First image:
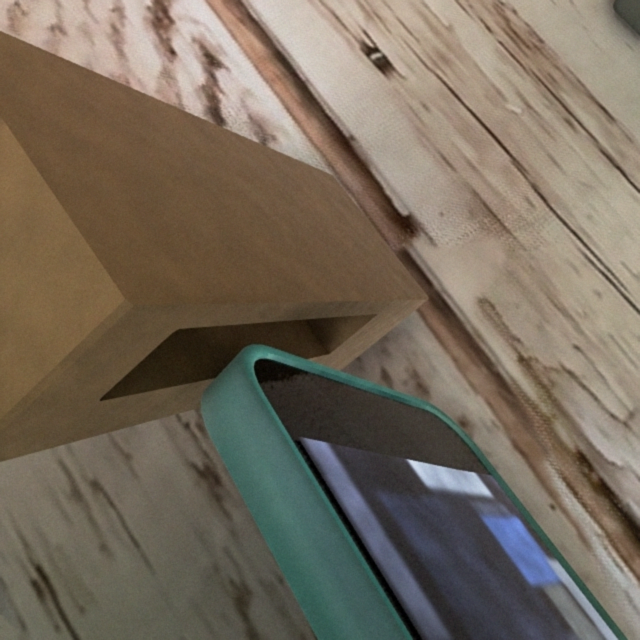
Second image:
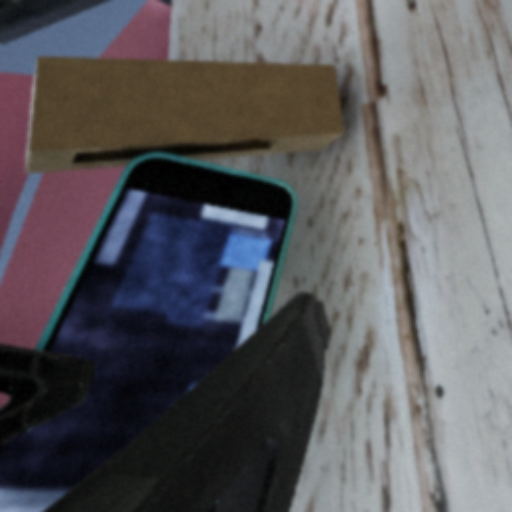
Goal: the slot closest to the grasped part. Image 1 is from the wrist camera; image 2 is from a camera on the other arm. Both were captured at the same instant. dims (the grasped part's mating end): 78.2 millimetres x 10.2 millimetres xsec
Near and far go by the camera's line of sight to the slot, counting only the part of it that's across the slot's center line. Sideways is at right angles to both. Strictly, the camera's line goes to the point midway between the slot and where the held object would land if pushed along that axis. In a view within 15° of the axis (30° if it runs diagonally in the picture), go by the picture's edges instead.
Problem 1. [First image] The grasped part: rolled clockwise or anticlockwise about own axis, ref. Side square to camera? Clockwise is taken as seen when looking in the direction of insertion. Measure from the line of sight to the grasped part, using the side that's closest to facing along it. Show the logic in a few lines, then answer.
Across its leading end, its midline runs from (320, 410) to (356, 374)
Square to the camera, that would run from (316, 407) to (360, 377)
So it's rolled about 21° anticlockwise
Answer: Anticlockwise
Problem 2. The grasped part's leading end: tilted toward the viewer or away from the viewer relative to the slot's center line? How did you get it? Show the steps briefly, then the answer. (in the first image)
If it were straight, the grasped part would be seen about 84° from end-on
It's seen about 62° from end-on
Its rear end leans 84 - 62 = 22° toward the viewer, so its leading end points away from the viewer
Answer: Away
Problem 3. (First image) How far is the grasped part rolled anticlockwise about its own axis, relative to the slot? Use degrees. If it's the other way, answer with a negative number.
1
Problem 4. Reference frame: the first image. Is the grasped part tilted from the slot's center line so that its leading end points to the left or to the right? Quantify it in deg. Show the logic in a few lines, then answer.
Leading end at (338, 392)
30 mm back along its center line: (427, 523)
If it were straight, that would be at (435, 525)
The difference has a component of 6.2 px to the left
At about 5.74 px/mm, that's 6.2 / 5.74 = 1.1 mm
Its rear end leans asin(1.1 / 30) = 2° that way, so its leading end points to the right
Answer: Right, 2°
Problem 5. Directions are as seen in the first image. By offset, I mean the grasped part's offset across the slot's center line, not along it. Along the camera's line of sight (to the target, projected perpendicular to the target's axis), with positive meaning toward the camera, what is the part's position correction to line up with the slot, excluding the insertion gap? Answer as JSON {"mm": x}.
{"mm": 15.9}
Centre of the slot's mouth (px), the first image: (276, 346)
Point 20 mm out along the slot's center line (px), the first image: (345, 441)
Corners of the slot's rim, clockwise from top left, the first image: (95, 403), (176, 329), (378, 313), (328, 354)
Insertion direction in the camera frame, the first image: [-0.58, -0.79, 0.20]
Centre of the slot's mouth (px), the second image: (185, 150)
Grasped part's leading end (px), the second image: (223, 170)
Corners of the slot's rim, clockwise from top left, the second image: (76, 153), (279, 140), (270, 148), (72, 163)
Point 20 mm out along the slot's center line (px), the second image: (186, 191)
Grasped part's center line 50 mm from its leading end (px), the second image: (185, 274)
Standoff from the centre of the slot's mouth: 11.0 mm
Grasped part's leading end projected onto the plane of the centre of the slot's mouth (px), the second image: (222, 149)
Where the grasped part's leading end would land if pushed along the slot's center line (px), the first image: (304, 346)
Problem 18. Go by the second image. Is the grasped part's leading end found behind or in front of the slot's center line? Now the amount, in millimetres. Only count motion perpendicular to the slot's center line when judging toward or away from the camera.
Behind, 5.6 mm
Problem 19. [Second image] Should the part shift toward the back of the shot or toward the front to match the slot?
Toward the front
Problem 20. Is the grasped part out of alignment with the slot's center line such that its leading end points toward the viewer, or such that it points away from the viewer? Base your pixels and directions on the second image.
Away
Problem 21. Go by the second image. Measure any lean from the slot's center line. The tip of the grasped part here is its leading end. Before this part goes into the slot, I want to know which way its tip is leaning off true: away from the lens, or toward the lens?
Away from the lens
